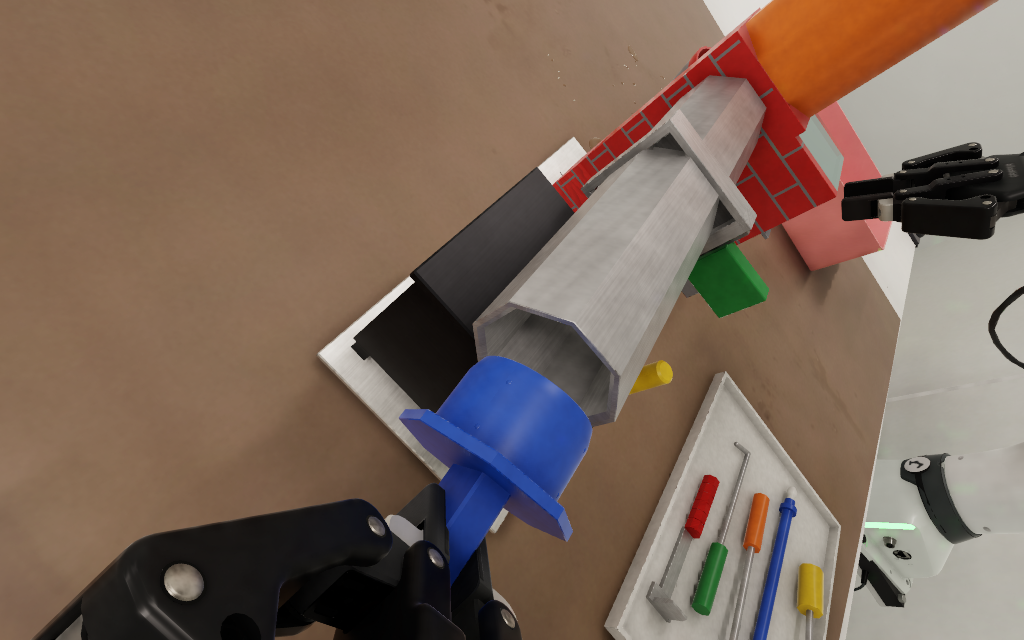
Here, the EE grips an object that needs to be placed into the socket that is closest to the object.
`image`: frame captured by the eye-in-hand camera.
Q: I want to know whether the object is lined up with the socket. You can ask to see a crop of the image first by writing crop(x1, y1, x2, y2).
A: crop(390, 240, 700, 550)
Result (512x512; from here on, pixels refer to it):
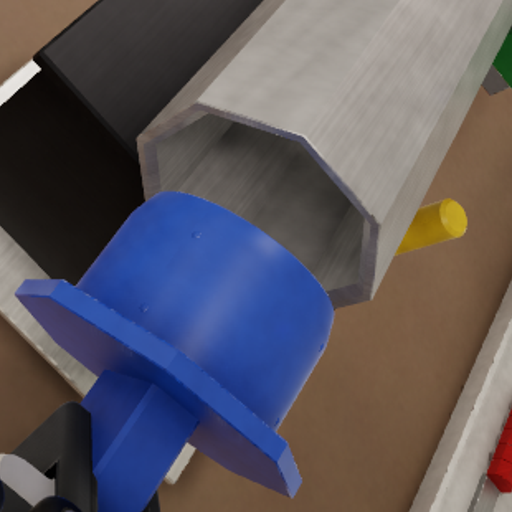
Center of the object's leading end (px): [239, 260]
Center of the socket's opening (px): [250, 218]
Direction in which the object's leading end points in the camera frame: [0.56, -0.73, 0.40]
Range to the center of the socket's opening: 18.4 cm
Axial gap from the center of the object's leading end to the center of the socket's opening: 11.1 mm
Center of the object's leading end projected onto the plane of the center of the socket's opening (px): [263, 226]
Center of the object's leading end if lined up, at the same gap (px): [226, 252]
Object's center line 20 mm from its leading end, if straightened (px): [192, 330]
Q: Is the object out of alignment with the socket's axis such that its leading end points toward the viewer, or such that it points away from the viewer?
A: Toward
